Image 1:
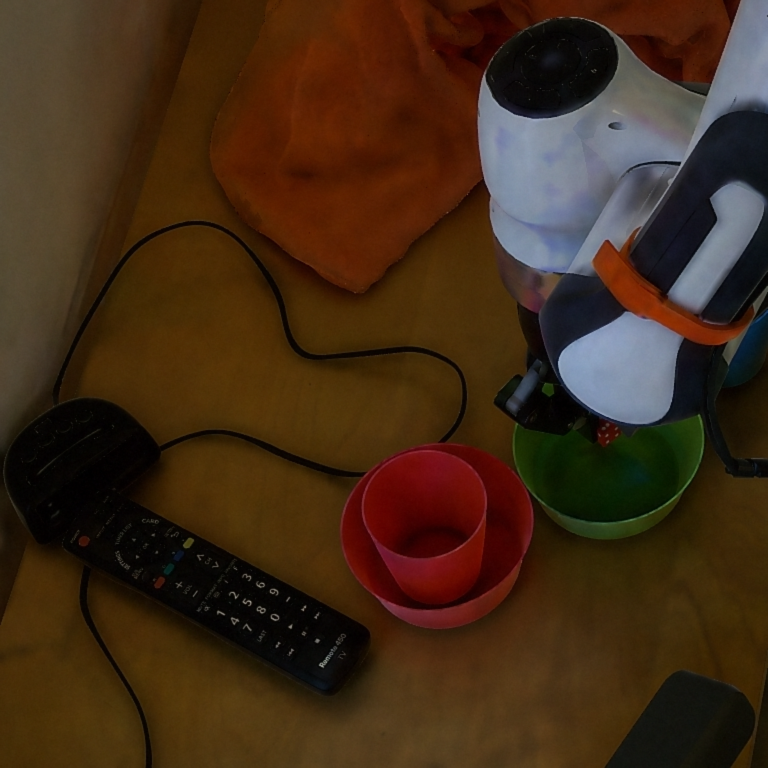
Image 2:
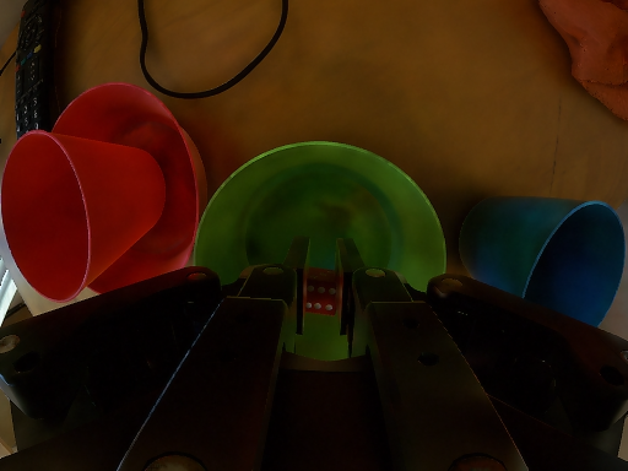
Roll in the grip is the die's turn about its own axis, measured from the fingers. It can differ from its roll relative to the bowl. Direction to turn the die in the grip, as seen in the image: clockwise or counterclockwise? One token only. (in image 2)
counterclockwise
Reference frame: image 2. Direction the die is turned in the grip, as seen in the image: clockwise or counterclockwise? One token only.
clockwise
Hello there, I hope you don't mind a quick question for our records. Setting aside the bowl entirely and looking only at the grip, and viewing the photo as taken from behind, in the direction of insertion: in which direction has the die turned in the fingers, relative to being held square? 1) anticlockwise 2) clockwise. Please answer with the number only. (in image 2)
2
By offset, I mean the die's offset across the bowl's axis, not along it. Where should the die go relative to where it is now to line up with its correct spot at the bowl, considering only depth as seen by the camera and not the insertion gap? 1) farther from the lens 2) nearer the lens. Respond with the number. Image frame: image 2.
1
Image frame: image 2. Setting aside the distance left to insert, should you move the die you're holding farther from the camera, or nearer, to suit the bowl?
Farther
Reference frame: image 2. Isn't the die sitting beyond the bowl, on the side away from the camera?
No
